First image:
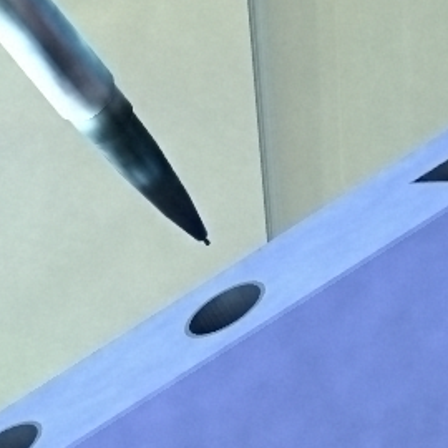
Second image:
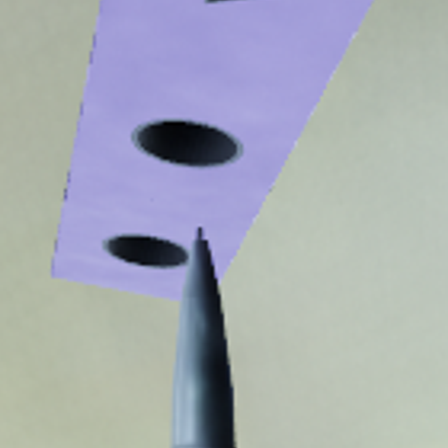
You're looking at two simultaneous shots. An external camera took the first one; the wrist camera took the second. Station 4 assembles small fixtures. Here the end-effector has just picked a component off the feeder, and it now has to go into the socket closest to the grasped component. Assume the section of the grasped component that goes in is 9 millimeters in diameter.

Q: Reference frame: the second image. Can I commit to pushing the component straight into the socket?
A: No. Tilt the component's tail end 12° to the left and 7° toward the viewer, pivoting on its leading end. Move the component 3 mm to the left and 2 mm away from the viewer. Then slide it straight in.
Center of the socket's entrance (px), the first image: (224, 309)
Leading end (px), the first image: (208, 243)
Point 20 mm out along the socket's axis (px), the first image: (151, 191)
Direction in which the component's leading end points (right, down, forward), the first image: [0.54, 0.65, 0.54]
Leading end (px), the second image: (199, 228)
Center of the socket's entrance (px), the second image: (186, 144)
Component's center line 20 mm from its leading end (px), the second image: (201, 407)
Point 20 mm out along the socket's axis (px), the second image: (152, 311)
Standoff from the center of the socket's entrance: 11 mm
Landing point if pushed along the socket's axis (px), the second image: (217, 139)
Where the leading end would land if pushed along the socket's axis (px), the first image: (246, 305)
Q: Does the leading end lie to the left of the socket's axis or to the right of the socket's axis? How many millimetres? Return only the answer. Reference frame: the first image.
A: Right, 3 mm
